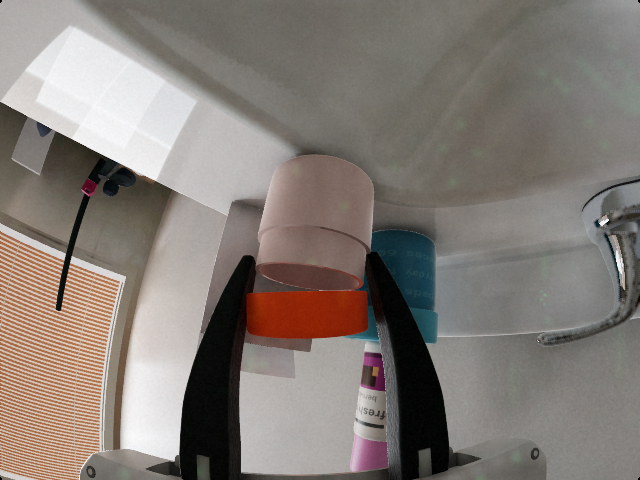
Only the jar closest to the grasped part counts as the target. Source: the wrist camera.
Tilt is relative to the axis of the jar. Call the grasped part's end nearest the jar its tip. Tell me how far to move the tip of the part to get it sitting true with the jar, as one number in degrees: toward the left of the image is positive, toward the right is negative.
-10°

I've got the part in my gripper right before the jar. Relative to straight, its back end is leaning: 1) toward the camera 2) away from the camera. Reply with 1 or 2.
2
